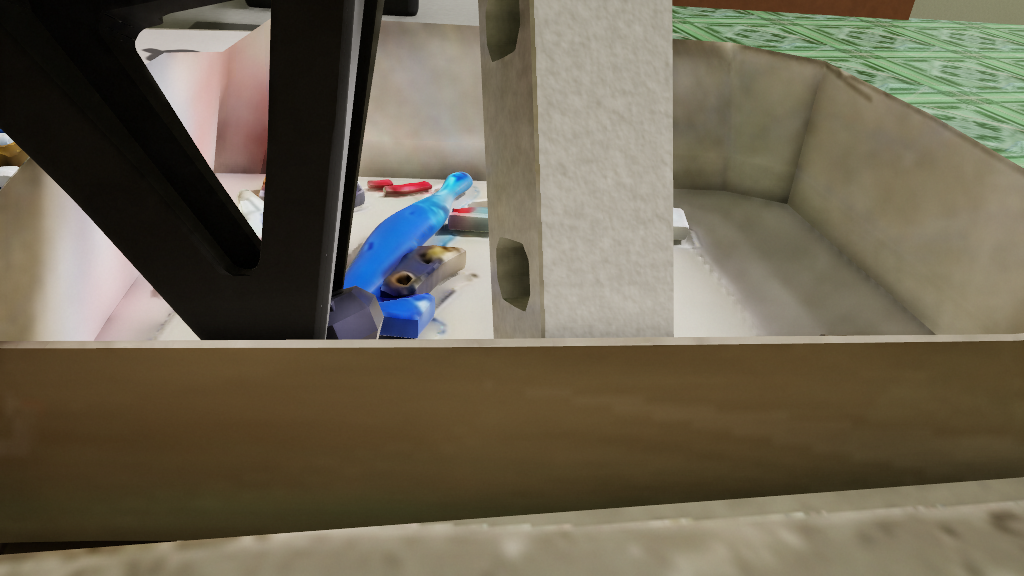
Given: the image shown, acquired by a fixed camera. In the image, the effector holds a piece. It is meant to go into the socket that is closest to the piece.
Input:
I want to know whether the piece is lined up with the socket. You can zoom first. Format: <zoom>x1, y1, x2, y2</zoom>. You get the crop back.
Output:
<zoom>260, 150, 610, 500</zoom>
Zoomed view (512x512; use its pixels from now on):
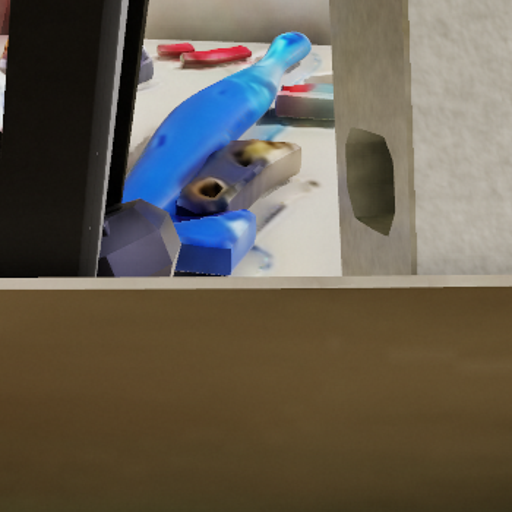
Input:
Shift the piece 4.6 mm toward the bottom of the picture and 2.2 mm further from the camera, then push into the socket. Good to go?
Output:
No. That move goes the wrong way. Tilt the piece's tail end 15° toward the top of the picture and 16° nearer to the camera, pivoting on its leading end. Move the piece 4.6 mm toward the top of the picture and 2.2 mm further from the camera. Then push it straight in.
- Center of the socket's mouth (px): [368, 179]
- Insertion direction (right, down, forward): [0.95, -0.09, 0.28]
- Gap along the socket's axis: 24.5 mm
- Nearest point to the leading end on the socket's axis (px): [164, 197]
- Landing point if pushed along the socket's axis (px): [377, 216]
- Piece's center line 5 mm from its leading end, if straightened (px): [125, 241]
